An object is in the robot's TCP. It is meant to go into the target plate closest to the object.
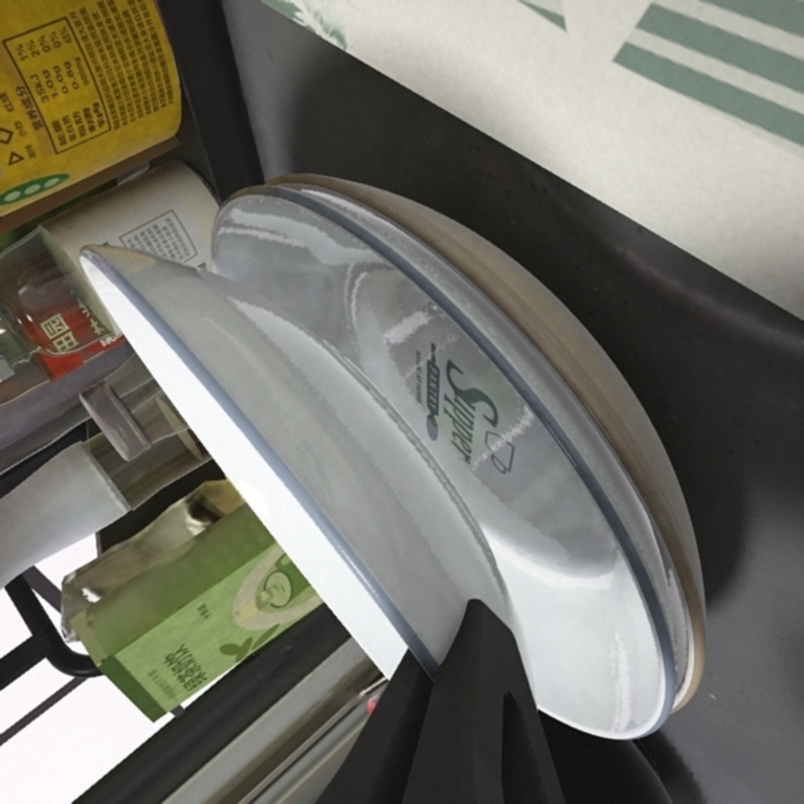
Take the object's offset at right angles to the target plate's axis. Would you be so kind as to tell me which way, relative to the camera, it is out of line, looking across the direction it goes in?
Toward the camera
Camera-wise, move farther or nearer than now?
Farther
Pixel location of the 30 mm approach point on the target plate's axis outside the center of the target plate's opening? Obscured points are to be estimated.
x=323, y=543
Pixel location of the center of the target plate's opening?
x=398, y=483
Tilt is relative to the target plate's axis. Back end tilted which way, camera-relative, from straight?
Away from the camera.
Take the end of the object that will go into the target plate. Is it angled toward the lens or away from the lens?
Toward the lens
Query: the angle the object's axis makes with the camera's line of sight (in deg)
78°
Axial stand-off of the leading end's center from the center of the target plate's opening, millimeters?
10.1 mm
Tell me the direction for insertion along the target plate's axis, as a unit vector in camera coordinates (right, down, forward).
[0.74, -0.56, 0.37]
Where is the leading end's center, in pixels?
x=383, y=461
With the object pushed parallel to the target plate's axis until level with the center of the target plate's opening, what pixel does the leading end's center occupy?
x=411, y=440
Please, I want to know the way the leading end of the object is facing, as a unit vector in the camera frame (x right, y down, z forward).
[0.76, -0.59, 0.28]
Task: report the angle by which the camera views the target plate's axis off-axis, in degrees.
72°
